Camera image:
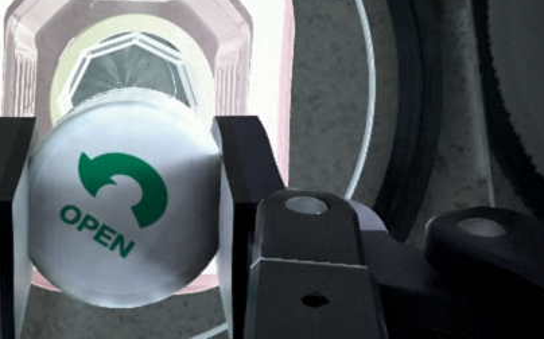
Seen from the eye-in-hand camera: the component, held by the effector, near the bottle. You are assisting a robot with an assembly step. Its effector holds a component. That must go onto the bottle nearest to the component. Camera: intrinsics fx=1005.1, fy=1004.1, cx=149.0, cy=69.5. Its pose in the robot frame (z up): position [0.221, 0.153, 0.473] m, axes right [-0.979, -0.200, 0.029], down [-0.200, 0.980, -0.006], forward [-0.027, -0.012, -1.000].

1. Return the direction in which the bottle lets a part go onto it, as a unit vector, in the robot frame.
[0.00, 0.00, -1.00]
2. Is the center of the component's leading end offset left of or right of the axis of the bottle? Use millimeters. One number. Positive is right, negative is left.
-0.4
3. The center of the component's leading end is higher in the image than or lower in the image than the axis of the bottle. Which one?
Lower
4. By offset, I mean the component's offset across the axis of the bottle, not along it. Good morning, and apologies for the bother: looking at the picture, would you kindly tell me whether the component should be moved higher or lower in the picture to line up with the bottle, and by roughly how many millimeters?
Higher, by 12.7 mm
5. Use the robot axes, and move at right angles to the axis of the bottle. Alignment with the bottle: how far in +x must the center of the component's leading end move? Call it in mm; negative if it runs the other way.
2.1
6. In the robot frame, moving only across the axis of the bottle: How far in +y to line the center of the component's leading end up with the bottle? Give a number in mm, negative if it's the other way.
-12.6
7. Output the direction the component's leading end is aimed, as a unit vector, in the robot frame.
[-0.01, -0.03, -1.00]
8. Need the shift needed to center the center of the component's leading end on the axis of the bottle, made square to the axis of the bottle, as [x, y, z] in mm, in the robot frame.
[2.1, -12.6, 0.0]
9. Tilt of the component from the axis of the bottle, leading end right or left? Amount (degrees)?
Right, 1°
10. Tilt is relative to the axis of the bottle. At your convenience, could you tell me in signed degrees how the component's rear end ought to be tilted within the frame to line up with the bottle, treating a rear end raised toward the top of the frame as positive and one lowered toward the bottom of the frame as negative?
+2°
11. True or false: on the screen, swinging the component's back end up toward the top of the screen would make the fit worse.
False
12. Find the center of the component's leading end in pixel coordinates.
[129, 184]
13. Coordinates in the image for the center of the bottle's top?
[131, 105]
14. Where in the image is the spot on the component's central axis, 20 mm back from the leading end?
[128, 203]
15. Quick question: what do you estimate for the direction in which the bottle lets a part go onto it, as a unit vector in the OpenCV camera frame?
[-0.03, 0.01, 1.00]
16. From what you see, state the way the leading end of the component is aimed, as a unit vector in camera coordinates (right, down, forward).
[-0.02, -0.03, 1.00]
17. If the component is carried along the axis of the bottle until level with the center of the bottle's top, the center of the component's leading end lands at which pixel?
[128, 180]
